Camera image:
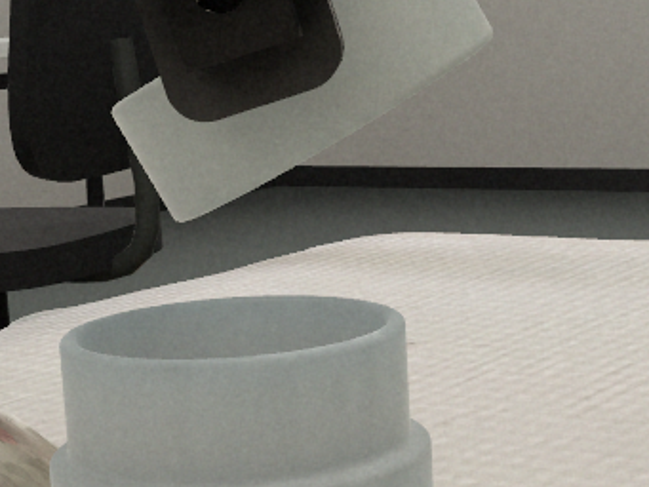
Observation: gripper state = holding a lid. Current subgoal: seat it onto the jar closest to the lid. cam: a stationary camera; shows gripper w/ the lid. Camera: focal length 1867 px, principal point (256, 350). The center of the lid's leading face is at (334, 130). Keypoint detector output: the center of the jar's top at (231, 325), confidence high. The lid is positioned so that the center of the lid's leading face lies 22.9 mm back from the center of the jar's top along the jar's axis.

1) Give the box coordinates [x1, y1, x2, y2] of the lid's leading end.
[177, 35, 494, 224]

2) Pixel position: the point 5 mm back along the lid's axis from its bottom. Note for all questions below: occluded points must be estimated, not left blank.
(316, 98)

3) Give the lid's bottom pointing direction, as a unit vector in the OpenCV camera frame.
[0.51, 0.85, 0.14]

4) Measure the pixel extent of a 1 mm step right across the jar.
7.7

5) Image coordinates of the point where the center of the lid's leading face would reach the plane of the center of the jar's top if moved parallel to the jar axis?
(343, 294)

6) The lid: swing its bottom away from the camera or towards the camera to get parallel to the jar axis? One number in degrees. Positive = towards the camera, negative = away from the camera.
-2

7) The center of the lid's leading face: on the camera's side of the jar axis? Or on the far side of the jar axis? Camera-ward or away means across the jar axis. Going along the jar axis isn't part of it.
Far side

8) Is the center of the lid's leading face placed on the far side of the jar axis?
Yes
